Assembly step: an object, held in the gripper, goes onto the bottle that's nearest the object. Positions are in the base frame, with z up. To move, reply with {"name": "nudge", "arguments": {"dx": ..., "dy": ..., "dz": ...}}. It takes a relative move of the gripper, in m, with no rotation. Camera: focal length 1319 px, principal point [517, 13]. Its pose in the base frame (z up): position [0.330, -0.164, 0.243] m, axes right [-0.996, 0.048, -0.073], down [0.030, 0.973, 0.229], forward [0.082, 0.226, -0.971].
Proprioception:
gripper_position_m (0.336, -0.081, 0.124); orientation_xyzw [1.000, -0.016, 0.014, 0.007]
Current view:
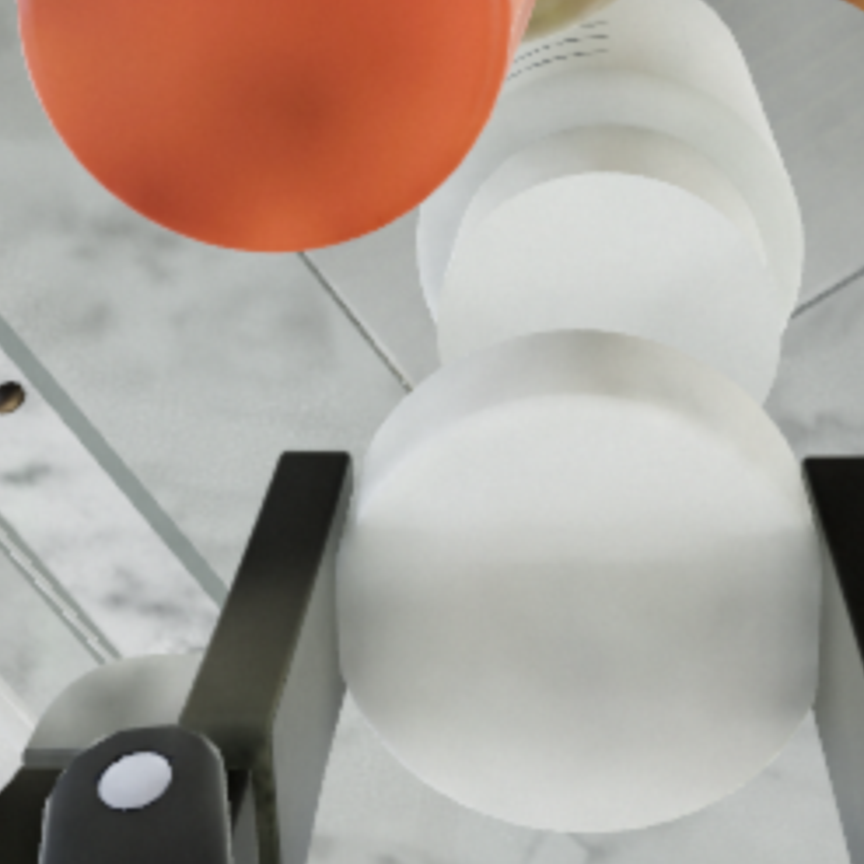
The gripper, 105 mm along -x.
{"name": "nudge", "arguments": {"dx": -0.105, "dy": 0.000, "dz": 0.000}}
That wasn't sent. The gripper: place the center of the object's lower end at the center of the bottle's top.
{"name": "nudge", "arguments": {"dx": -0.003, "dy": -0.010, "dz": -0.024}}
